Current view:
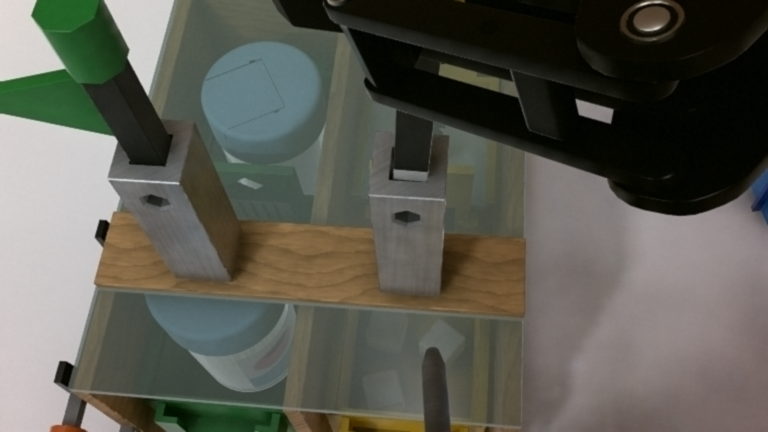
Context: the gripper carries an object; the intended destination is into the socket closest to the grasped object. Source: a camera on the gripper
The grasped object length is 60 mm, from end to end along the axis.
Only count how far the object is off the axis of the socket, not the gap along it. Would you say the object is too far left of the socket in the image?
No
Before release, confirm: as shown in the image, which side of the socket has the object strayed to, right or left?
Right
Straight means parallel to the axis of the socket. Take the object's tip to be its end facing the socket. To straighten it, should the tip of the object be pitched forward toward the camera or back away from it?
The tip should be pitched forward toward the camera.
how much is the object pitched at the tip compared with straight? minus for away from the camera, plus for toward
-18°
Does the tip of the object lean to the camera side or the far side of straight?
It leans to the far side, by 18°.
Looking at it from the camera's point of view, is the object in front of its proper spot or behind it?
front
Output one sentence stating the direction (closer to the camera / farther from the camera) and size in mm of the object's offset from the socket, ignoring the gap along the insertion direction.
The object is 3 mm closer to the camera.
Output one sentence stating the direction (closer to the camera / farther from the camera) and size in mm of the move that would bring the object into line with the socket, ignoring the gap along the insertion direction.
Move it 3 mm farther from the camera.
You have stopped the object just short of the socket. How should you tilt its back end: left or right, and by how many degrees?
Left, 6°
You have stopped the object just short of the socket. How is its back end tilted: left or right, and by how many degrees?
Right, 6°
